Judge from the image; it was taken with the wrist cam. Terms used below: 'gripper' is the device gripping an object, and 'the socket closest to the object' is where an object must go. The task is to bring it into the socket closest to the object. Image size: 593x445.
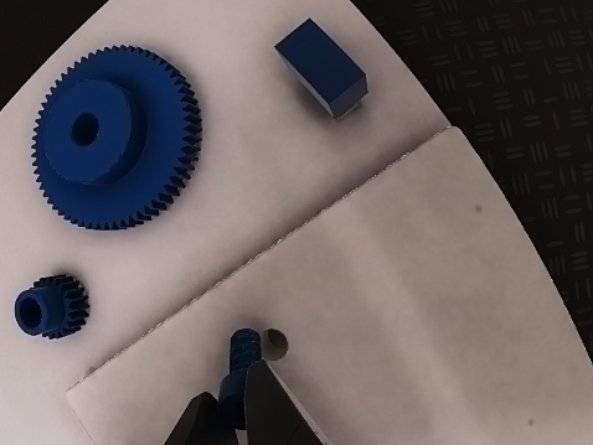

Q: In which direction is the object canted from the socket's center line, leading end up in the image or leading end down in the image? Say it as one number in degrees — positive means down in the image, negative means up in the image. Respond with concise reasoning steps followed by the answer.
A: Leading end at (245,339)
10 mm back along its center line: (245,362)
If it were straight, that would be at (234,348)
The difference has a component of 14.7 px down in the image
At about 3.76 px/mm, that's 14.7 / 3.76 = 3.9 mm
Its rear end leans asin(3.9 / 10) = 23° that way, so its leading end points up in the image
Final answer: -23
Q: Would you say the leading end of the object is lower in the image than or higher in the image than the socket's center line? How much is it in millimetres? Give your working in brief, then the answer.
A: Leading end at (245,339), socket at (271,345)
Gap along the axis ≈ 3.5 mm
Pushed straight in, it lands at (249,337)
Its miss has a component of 6.3 px up in the image
Scale that way ≈ 3.47 px/mm
Offset = 6.3 / 3.47 = 1.8 mm
Final answer: higher, 1.8 mm
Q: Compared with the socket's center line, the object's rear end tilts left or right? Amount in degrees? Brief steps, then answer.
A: Leading end at (245,339)
10 mm back along its center line: (245,362)
If it were straight, that would be at (234,348)
The difference has a component of 9.9 px right
At about 3.75 px/mm, that's 9.9 / 3.75 = 2.6 mm
Its rear end leans asin(2.6 / 10) = 15° that way, so its leading end points left
Final answer: right, 15 deg
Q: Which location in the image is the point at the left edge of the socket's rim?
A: (256,343)
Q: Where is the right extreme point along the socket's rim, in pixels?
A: (287,346)
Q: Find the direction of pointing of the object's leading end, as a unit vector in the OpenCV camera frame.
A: [0.00, -0.52, 0.86]
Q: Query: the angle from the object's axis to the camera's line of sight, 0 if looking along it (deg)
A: 36 deg
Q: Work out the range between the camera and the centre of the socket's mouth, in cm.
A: 13.2 cm
